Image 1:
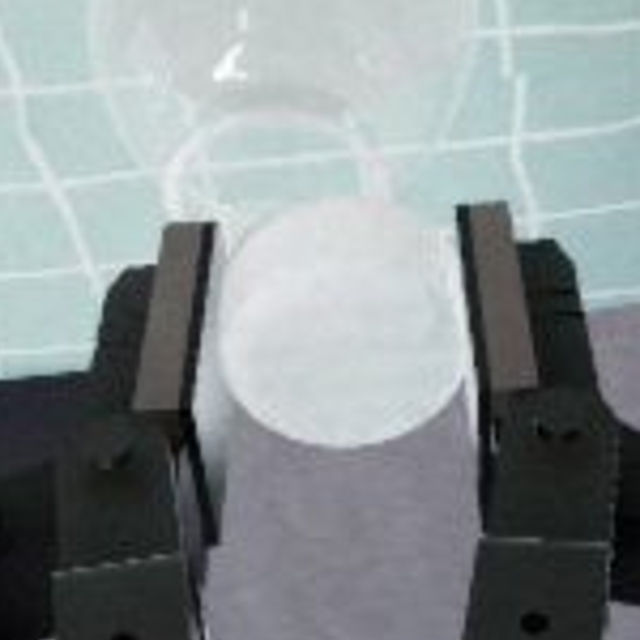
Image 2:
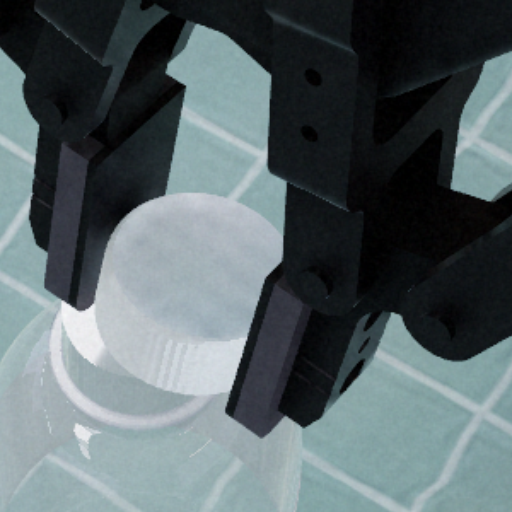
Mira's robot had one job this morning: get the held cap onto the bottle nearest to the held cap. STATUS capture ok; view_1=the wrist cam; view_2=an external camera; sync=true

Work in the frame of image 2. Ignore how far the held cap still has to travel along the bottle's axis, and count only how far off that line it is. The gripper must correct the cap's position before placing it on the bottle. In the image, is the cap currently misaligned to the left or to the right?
To the right

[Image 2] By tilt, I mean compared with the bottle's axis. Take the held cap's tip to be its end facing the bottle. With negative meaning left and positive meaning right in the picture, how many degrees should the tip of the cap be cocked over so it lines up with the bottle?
7°

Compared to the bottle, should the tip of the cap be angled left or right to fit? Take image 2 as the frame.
Right.

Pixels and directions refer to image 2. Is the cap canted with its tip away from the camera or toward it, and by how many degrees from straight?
Tip toward the camera, 8°

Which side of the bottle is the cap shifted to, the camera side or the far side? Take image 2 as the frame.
The camera side, 4.6 mm.
